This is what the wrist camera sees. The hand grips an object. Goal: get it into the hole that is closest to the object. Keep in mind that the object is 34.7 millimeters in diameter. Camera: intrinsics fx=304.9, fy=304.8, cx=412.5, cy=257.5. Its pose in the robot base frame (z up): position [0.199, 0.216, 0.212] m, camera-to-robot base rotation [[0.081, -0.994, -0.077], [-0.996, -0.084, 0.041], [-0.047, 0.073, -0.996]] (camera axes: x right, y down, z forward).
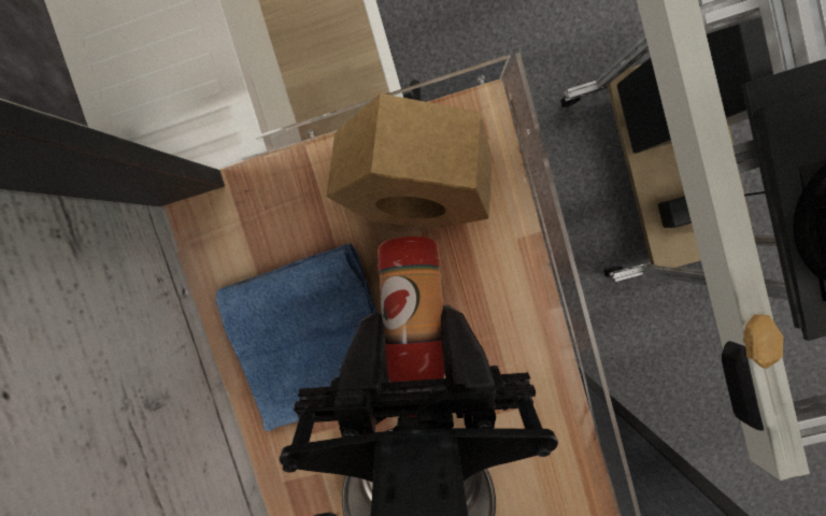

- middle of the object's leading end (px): (407, 242)
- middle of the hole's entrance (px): (410, 208)
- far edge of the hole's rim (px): (409, 218)
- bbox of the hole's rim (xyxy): [375, 196, 446, 218]
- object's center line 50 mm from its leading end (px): (414, 333)
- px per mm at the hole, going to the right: 1.9
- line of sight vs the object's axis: 76.6°
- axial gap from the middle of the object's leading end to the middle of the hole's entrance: 14.7 mm
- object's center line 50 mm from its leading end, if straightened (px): (399, 333)
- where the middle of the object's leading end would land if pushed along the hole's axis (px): (410, 216)
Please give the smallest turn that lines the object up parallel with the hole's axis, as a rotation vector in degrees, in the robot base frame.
[-2, -2, -9]
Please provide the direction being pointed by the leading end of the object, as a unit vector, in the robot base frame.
[0.96, 0.16, -0.25]
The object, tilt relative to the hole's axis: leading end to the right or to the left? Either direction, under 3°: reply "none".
left
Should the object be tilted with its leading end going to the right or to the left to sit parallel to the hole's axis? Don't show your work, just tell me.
right
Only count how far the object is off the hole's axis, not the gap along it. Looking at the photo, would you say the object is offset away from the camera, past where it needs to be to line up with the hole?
Yes
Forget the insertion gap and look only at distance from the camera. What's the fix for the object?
Move it toward the camera.
